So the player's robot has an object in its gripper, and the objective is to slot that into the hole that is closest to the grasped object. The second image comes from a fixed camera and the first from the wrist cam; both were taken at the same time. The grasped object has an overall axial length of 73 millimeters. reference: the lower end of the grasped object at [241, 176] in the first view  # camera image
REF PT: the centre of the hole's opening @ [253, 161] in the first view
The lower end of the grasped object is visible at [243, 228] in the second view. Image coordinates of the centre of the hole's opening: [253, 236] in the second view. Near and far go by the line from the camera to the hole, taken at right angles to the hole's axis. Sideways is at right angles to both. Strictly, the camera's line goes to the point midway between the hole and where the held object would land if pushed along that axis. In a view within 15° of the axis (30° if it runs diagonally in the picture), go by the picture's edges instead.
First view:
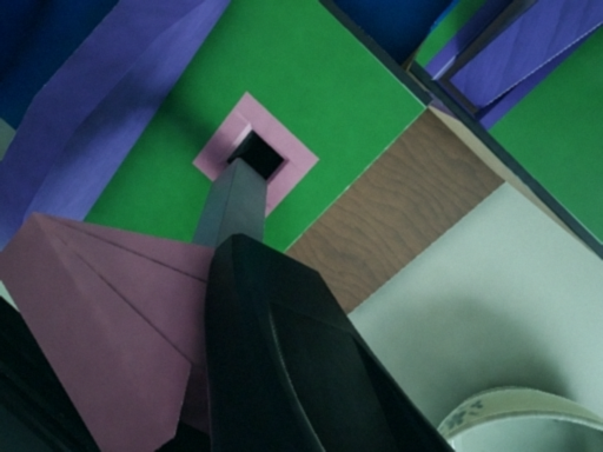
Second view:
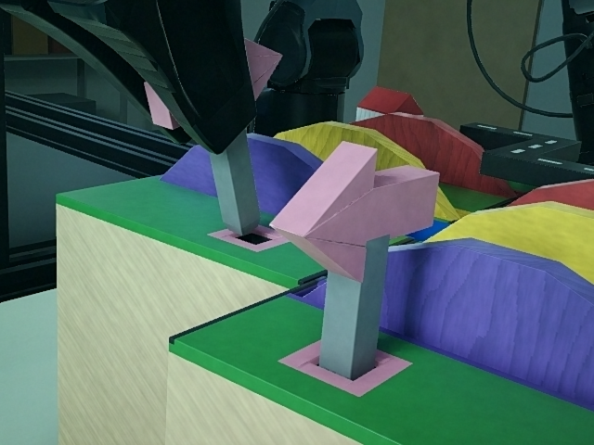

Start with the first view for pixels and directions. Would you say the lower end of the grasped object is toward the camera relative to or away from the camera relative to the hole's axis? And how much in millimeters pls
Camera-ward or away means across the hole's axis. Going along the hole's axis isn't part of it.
away, 4.4 mm

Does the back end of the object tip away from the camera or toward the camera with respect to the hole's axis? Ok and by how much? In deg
toward, 5°

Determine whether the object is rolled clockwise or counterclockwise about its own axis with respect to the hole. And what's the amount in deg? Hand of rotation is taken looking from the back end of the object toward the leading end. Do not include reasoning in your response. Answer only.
clockwise, 5°

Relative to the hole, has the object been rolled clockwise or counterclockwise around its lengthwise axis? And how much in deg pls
clockwise, 5°

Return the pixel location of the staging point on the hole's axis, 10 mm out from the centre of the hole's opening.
[240, 168]

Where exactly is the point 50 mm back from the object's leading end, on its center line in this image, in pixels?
[211, 316]

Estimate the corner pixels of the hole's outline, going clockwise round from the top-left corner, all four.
[250, 125], [287, 160], [256, 194], [221, 162]

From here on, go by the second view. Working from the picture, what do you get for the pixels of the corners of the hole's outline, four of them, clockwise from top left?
[229, 235], [252, 228], [278, 237], [255, 244]

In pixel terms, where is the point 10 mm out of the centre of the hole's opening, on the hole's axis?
[255, 209]

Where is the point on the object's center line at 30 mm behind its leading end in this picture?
[229, 154]

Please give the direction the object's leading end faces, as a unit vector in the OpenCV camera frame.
[0.13, 0.85, 0.51]

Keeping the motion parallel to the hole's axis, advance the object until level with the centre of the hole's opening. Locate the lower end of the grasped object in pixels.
[243, 233]

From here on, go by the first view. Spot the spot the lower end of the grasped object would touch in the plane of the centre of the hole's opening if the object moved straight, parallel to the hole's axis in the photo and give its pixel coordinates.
[243, 175]

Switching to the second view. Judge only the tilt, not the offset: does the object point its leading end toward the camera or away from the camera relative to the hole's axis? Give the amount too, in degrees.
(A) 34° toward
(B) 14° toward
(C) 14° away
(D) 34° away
C
